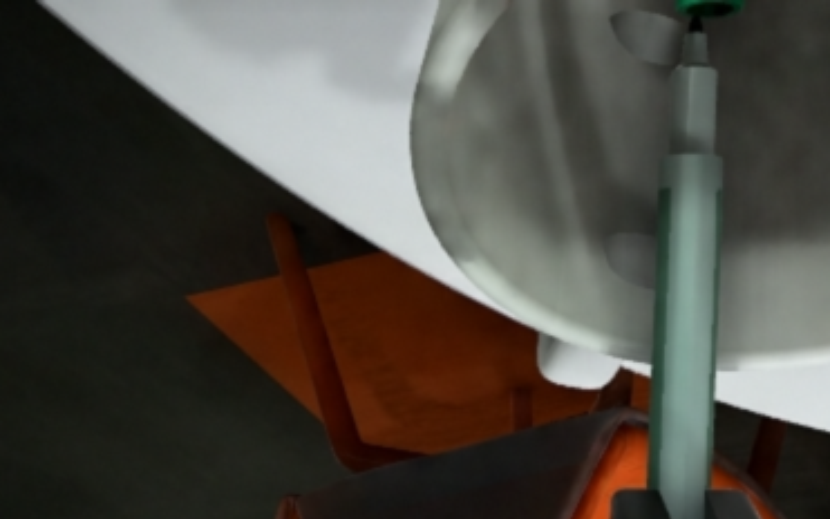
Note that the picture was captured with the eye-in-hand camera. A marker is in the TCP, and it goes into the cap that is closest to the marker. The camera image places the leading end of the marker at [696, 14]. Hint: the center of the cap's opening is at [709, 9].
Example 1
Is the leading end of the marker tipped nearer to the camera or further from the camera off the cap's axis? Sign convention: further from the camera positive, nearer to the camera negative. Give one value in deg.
0
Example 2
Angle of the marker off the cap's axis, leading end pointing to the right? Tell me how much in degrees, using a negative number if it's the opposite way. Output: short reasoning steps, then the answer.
Leading end at [696, 14]
50 mm back along its center line: [684, 344]
If it were straight, that would be at [687, 344]
The difference has a component of 3.5 px to the left
At about 6.45 px/mm, that's 3.5 / 6.45 = 0.5 mm
Its tail end leans asin(0.5 / 50) = 1° that way, so its leading end points to the right
So: 1
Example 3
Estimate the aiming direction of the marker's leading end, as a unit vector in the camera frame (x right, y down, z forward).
[0.02, -0.99, -0.10]
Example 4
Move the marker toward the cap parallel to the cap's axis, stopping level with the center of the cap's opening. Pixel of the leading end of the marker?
[696, 9]
